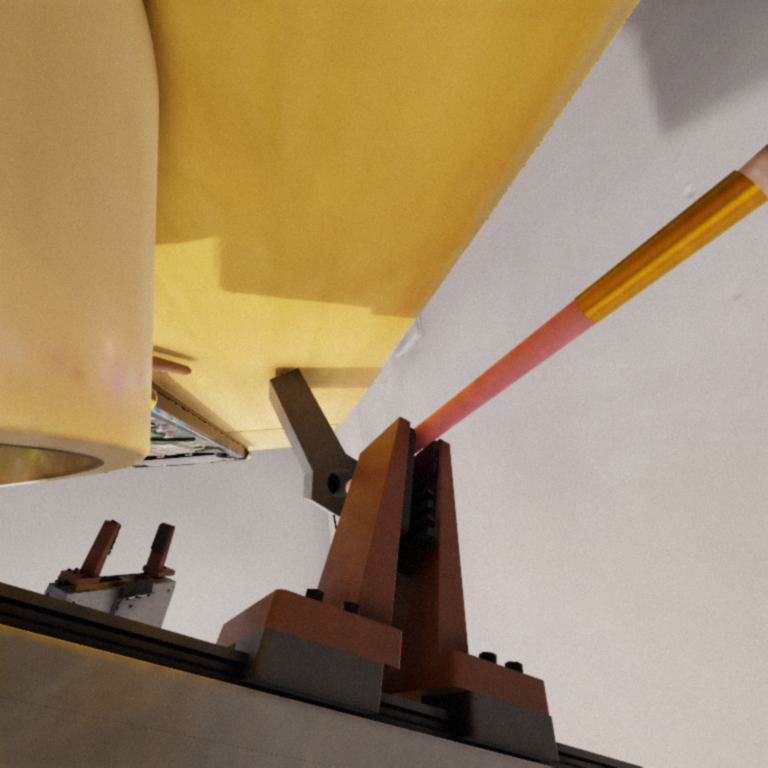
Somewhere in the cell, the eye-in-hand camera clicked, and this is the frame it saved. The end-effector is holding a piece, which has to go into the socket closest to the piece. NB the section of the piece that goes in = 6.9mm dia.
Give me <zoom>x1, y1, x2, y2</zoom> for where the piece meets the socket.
<zoom>310, 420, 410, 520</zoom>
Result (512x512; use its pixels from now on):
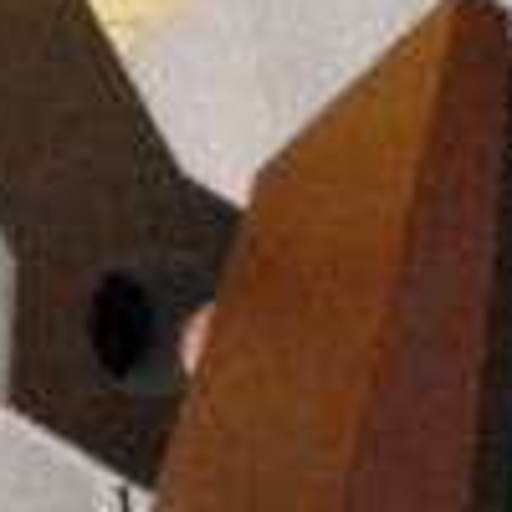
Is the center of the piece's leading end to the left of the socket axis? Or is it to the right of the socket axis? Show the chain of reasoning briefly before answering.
Leading end at (206, 359), socket at (155, 321)
Gap along the axis ≈ 5.7 mm
Pushed straight in, it lands at (192, 359)
Its miss has a component of 38.6 px to the right
Scale that way ≈ 11.49 px/mm
Offset = 38.6 / 11.49 = 3.4 mm
So: right
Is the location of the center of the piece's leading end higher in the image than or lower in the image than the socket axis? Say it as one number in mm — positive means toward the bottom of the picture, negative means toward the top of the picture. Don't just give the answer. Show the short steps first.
Leading end at (206, 359), socket at (155, 321)
Gap along the axis ≈ 5.7 mm
Pushed straight in, it lands at (192, 359)
Its miss has a component of 37.4 px toward the bottom of the picture
Scale that way ≈ 12.11 px/mm
Offset = 37.4 / 12.11 = 3.1 mm
So: +3.1
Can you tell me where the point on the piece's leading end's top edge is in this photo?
(201, 323)
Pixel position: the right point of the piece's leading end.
(239, 363)
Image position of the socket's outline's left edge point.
(87, 321)
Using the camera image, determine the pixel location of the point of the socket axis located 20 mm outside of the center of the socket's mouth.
(204, 318)
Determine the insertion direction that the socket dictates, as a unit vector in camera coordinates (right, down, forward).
[-0.30, 0.26, 0.92]
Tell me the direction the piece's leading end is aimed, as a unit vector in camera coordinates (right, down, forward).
[-0.54, 0.55, 0.64]
